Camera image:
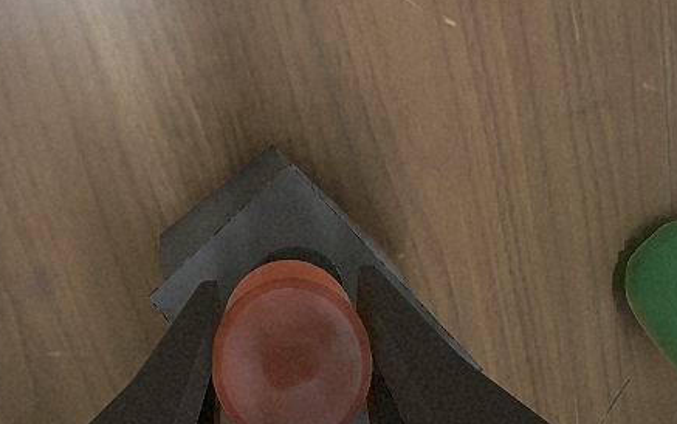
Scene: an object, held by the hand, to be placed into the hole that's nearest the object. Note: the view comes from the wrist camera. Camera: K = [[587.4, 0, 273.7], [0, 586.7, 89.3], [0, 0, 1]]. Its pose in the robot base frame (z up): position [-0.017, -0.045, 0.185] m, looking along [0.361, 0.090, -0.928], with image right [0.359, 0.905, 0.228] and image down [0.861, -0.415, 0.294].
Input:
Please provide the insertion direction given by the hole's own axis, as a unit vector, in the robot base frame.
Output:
[0.53, 0.00, -0.85]
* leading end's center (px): (289, 328)
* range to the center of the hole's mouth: 16.4 cm

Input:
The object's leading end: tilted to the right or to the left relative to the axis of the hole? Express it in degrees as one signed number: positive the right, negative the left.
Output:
1

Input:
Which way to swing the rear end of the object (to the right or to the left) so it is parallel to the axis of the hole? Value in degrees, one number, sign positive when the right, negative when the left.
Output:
1

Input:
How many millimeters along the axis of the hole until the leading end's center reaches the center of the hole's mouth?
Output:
Can't tell exactly from nearly end-on: roughly 24 to 41 mm. A look from the side would settle it.
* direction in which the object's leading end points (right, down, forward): [0.01, 0.18, 0.98]

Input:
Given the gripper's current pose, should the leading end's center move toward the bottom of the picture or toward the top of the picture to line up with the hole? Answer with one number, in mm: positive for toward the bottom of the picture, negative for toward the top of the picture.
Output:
-0.1
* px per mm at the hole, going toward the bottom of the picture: 4.0
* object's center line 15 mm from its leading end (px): (290, 347)
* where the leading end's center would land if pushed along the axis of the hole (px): (285, 302)

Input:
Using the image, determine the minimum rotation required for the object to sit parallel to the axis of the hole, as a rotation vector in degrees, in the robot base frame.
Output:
[-1, -1, -1]
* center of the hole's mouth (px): (295, 302)

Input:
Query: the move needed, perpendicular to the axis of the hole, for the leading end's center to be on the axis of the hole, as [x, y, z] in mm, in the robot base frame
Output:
[0.9, 2.4, 0.5]
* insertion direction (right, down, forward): [0.00, 0.20, 0.98]
